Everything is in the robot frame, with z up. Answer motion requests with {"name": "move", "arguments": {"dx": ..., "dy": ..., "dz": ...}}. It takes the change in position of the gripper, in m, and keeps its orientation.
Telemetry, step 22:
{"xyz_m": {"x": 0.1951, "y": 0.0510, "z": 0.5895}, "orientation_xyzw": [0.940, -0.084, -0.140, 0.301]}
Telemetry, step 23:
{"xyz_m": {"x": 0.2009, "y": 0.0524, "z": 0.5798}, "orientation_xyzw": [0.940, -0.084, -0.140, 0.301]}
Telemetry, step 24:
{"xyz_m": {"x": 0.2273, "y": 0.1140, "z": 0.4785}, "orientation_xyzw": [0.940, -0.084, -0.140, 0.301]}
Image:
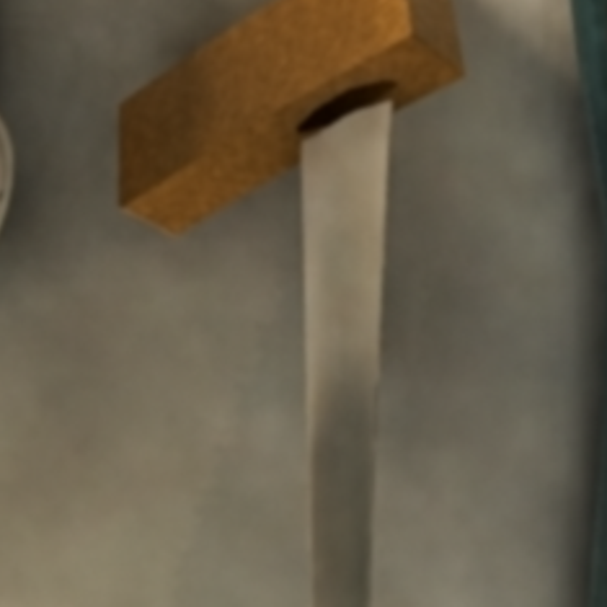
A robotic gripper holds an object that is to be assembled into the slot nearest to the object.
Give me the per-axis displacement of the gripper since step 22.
{"x": 0.0322, "y": 0.0630, "z": -0.1110}
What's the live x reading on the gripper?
0.2273
